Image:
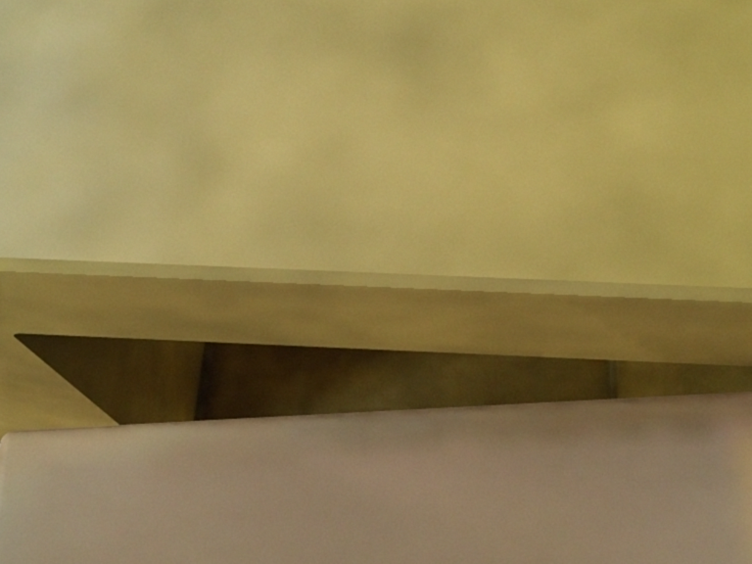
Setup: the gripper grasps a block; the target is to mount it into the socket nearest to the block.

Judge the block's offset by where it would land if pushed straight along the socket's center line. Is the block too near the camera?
Yes
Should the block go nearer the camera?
No
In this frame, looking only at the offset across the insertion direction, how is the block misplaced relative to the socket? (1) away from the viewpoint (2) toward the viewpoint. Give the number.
2
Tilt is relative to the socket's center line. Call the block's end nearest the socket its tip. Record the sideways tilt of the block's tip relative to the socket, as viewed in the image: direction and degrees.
Left, 6°
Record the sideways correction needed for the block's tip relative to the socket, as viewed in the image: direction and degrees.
Right, 6°
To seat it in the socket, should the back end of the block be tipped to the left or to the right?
left
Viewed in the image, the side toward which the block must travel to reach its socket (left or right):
Right
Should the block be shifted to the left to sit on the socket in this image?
No
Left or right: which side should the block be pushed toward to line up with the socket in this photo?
right
